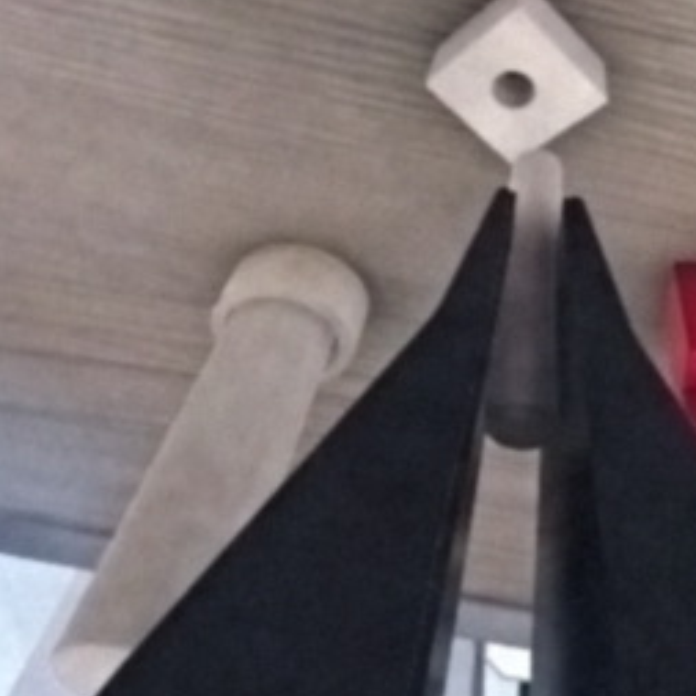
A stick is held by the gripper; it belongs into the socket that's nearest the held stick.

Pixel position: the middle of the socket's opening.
(513, 91)
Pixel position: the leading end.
(537, 167)
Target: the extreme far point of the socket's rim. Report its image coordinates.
(511, 109)
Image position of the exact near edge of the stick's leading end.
(539, 147)
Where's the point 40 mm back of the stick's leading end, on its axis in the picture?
(524, 362)
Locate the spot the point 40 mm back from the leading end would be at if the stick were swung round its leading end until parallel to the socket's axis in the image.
(523, 366)
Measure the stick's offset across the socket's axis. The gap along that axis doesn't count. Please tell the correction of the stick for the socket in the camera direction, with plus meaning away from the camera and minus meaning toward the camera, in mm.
+2.4 mm
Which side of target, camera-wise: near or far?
Near.
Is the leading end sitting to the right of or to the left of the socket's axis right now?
right
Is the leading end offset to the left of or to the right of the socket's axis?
right
